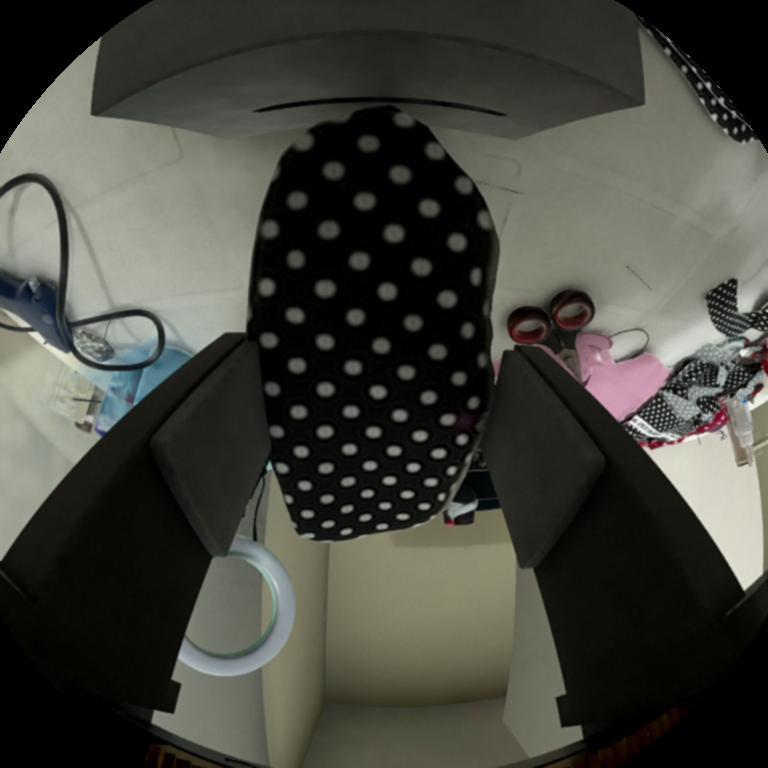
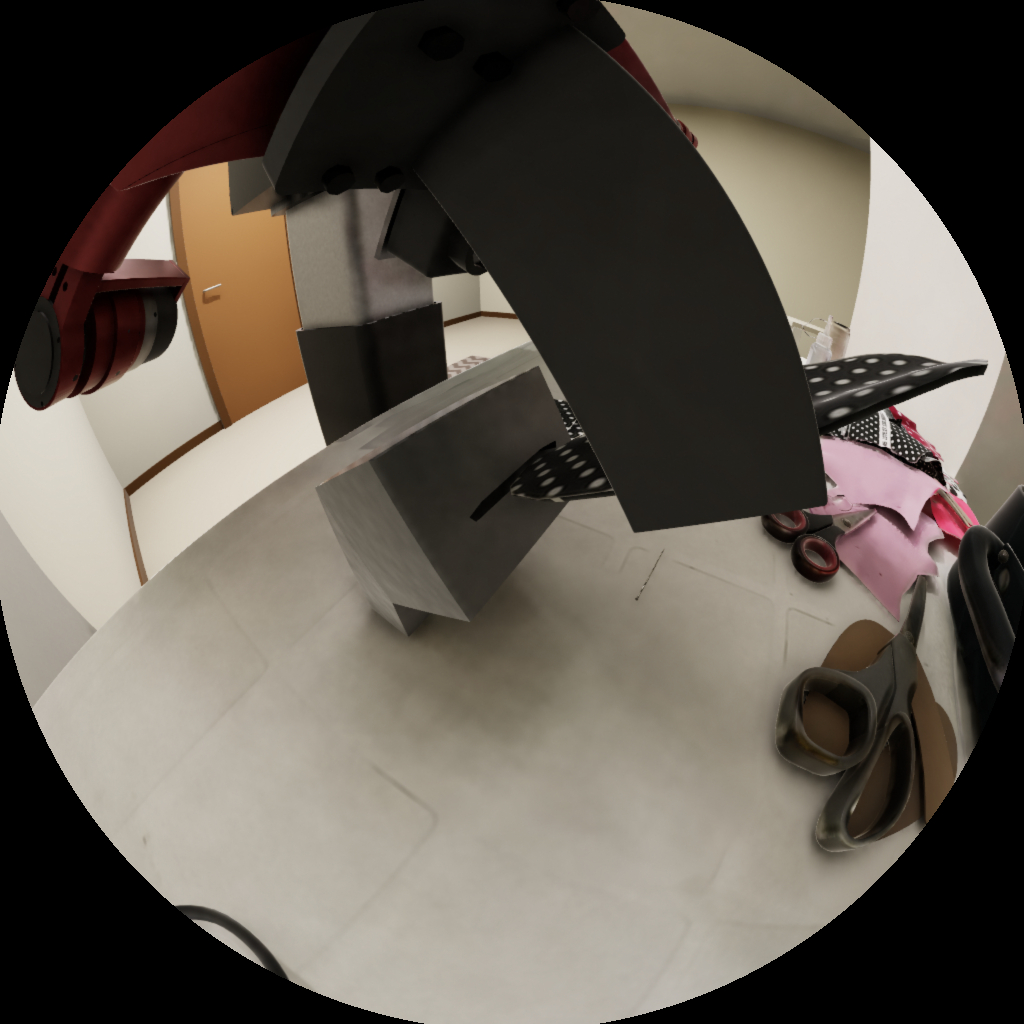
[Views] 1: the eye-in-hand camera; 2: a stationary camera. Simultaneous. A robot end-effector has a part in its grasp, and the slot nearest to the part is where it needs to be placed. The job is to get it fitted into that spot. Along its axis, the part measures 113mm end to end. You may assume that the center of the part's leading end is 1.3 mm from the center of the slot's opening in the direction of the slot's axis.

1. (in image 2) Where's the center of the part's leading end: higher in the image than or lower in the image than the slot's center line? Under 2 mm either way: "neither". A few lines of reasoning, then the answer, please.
Leading end at x=523, y=473, slot at x=520, y=474
Gap along the axis ≈ 1.3 mm
Pushed straight in, it lands at x=519, y=474
Its miss has a component of 0.1 px toward the bottom of the picture
Scale that way ≈ 3.43 px/mm
Offset = 0.1 / 3.43 = 0.0 mm
Answer: neither
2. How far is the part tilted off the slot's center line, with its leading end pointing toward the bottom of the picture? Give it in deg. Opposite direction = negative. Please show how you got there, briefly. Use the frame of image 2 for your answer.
Leading end at x=523, y=473
50 mm back along its center line: x=690, y=423
If it were straight, that would be at x=696, y=442
The difference has a component of 19.4 px toward the top of the picture
At about 4.67 px/mm, that's 19.4 / 4.67 = 4.2 mm
Its rear end leans asin(4.2 / 50) = 5° that way, so its leading end points toward the bottom of the picture
Answer: 5
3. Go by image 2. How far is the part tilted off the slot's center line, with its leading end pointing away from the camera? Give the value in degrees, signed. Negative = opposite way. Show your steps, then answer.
If it were straight, the part would be seen about 50° from end-on
It's seen about 48° from end-on
Its rear end leans 50 - 48 = 2° nearer to the camera, so its leading end points further from the camera
Answer: 2
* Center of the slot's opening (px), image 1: x=379, y=99
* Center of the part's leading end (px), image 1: x=378, y=105
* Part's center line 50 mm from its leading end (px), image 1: x=372, y=360
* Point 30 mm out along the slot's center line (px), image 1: x=376, y=252
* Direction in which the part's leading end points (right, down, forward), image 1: [0.03, -0.88, -0.48]
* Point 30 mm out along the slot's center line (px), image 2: x=612, y=456
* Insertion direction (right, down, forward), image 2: [-0.73, 0.08, 0.67]
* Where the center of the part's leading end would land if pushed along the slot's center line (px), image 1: x=378, y=99
